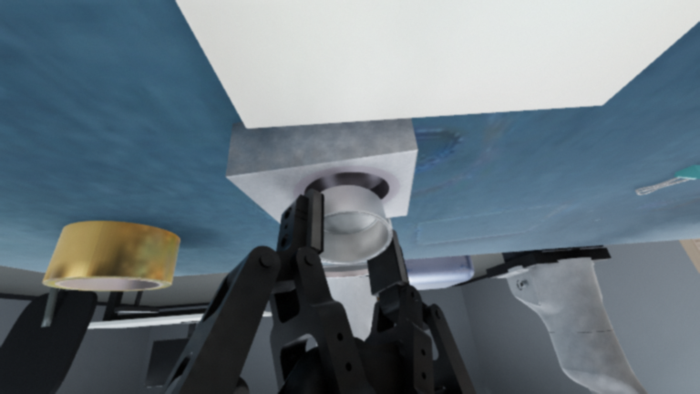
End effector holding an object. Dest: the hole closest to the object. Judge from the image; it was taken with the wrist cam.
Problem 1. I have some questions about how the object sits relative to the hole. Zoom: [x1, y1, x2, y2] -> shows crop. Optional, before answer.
[260, 120, 410, 270]
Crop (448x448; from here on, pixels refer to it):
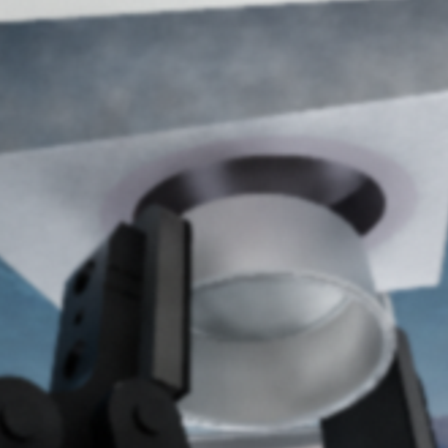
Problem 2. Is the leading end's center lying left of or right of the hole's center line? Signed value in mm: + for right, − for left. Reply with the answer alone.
-2.1
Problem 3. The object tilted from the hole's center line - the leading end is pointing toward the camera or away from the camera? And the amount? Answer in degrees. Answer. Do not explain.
away, 19°
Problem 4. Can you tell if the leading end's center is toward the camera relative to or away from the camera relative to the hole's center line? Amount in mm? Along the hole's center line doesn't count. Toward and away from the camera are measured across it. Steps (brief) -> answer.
Leading end at (253,273), hole at (259,219)
Gap along the axis ≈ 7.2 mm
Pushed straight in, it lands at (251,241)
Its miss has a component of 21.8 px away from the camera
Scale that way ≈ 2.07 px/mm
Offset = 21.8 / 2.07 = 10.5 mm
Final answer: away, 10.5 mm
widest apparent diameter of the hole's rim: 254 px
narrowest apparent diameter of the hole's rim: 111 px
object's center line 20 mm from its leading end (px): (261,354)
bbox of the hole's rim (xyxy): [132, 154, 385, 267]
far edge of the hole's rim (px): (262,266)
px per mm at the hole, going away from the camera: 2.2
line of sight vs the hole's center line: 64°
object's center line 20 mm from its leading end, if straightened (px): (260,369)
